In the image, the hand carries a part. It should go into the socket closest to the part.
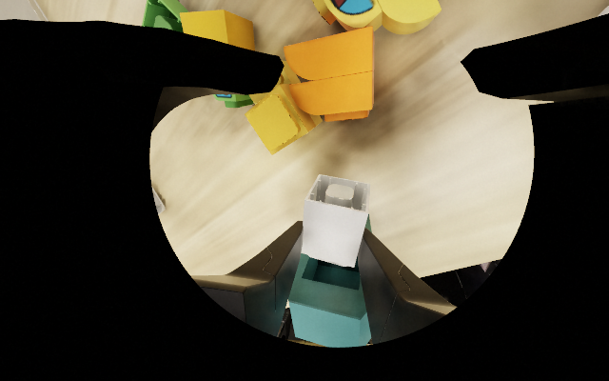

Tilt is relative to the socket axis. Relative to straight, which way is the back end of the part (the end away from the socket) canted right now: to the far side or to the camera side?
Camera side
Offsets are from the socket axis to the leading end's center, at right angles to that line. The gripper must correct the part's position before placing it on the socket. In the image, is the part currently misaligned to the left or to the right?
To the left
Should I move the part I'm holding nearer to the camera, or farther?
I should move it nearer.
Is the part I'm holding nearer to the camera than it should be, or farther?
It's farther than it should be.
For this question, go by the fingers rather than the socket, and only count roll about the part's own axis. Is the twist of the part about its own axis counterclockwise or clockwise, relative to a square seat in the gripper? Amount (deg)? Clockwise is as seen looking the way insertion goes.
10 deg clockwise
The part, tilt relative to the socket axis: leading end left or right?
left
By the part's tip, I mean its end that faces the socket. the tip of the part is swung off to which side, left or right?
left
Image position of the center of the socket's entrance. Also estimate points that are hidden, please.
[334, 262]
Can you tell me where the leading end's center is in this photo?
[330, 246]
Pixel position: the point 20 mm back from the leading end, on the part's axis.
[334, 223]
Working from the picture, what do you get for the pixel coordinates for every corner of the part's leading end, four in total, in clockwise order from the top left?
[316, 229], [353, 238], [348, 268], [305, 256]
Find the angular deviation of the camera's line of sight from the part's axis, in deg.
45
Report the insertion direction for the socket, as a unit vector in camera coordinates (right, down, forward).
[0.09, 0.88, 0.46]
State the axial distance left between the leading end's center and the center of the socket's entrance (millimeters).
11.3
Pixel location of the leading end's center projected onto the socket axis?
[333, 249]
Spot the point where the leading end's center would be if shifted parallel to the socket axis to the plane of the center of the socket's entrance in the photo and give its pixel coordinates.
[331, 259]
